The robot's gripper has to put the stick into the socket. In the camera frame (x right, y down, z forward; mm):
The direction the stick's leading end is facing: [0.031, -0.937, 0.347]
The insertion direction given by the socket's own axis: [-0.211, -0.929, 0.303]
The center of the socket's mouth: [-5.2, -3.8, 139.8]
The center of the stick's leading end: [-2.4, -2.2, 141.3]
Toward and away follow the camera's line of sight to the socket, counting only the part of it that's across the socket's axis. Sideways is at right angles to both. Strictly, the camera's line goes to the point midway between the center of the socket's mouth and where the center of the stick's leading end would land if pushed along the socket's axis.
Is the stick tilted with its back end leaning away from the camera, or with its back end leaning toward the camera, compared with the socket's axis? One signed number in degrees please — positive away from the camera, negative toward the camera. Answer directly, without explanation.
-3

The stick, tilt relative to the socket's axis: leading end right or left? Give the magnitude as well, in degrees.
right, 14 deg

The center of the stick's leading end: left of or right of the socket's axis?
right

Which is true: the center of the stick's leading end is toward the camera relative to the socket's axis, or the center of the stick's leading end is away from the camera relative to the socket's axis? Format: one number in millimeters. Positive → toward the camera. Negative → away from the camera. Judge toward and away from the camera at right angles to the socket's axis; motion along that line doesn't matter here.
-2
